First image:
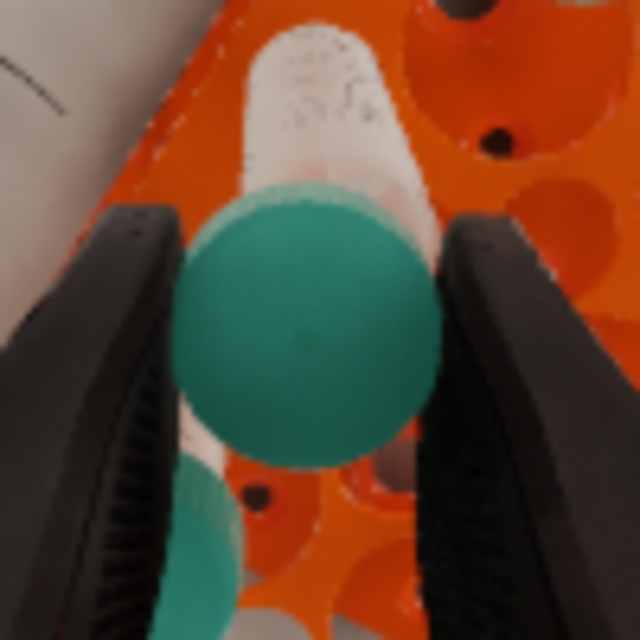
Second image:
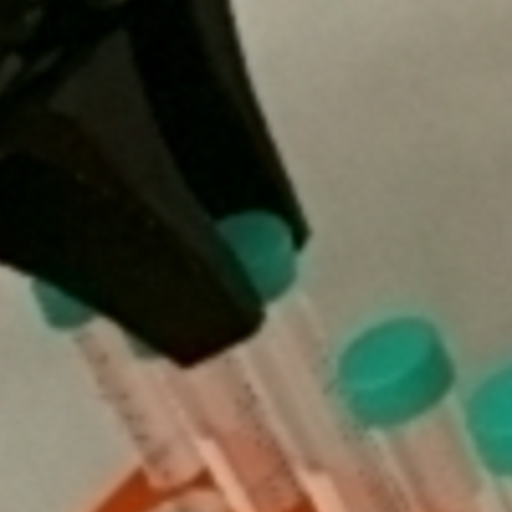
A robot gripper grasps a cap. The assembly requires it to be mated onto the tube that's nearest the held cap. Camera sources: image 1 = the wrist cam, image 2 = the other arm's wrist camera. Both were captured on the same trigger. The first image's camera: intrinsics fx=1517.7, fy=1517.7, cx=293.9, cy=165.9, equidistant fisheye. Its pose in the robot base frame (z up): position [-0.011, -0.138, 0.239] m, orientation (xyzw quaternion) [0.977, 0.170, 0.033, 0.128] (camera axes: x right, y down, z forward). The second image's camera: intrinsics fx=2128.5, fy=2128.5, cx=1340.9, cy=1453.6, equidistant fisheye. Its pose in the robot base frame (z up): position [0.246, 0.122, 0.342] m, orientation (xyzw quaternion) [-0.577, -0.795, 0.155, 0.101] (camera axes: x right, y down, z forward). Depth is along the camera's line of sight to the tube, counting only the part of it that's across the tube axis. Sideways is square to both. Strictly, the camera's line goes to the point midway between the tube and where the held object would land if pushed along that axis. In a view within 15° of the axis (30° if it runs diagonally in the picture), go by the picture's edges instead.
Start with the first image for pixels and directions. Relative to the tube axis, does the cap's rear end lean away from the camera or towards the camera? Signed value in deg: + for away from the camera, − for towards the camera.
-10
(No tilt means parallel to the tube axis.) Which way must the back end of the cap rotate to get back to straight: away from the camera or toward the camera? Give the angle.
Away from the camera, 10°
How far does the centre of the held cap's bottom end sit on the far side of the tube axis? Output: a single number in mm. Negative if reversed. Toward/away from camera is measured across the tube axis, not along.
2.6
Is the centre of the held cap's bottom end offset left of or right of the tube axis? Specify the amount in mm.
Left, 3.4 mm
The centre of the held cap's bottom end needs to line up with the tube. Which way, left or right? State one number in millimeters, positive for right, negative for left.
3.4
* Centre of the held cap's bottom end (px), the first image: (304, 314)
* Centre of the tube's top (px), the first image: (339, 248)
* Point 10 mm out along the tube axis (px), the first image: (345, 288)
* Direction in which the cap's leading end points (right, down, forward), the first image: [0.00, -0.08, 1.00]
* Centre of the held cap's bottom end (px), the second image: (246, 283)
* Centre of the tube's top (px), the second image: (269, 318)
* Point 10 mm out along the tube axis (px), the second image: (250, 280)
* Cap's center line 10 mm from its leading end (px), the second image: (236, 242)
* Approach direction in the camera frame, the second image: [0.02, 0.36, 0.93]
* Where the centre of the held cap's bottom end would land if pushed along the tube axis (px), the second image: (260, 311)
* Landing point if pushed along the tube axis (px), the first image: (301, 282)
